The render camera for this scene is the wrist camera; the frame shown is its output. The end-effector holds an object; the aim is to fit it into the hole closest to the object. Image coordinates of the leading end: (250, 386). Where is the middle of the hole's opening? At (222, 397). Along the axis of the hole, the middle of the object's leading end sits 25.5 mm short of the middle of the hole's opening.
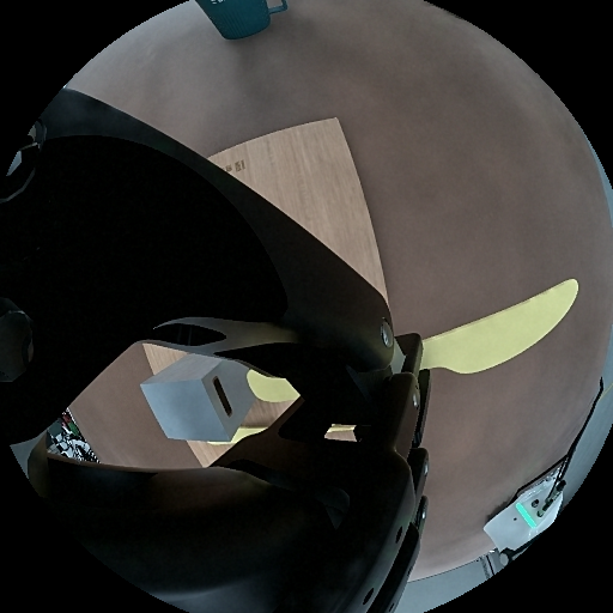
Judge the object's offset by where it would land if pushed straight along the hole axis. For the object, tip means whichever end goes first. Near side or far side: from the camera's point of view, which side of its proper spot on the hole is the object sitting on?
Near side
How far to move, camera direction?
8.3 mm away from the camera.
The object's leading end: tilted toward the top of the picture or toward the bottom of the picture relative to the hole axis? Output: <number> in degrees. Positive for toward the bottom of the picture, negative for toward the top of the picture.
-1
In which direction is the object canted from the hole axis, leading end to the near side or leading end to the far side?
Far side
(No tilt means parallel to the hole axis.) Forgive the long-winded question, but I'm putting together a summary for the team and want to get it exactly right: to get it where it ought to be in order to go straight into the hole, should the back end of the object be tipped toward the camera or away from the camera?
Away
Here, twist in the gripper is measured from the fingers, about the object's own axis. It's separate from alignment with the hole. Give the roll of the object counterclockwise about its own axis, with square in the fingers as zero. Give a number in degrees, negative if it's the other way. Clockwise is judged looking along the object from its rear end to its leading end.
2
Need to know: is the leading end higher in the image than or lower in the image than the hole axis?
Higher
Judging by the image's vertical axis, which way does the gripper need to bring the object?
Down
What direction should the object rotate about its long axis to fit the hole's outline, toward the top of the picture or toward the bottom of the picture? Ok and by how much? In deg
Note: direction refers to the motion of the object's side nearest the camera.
Up, 1°
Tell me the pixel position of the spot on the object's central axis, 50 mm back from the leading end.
(333, 373)
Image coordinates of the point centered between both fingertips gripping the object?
(403, 360)
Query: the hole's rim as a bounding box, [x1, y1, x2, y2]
[212, 376, 232, 416]
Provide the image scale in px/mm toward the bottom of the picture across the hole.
1.5
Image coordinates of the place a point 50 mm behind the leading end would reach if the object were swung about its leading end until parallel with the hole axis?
(339, 371)
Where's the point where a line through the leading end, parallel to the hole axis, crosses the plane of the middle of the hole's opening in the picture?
(214, 390)
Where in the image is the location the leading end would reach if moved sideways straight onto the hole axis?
(258, 393)
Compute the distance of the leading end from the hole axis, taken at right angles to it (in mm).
9.6 mm
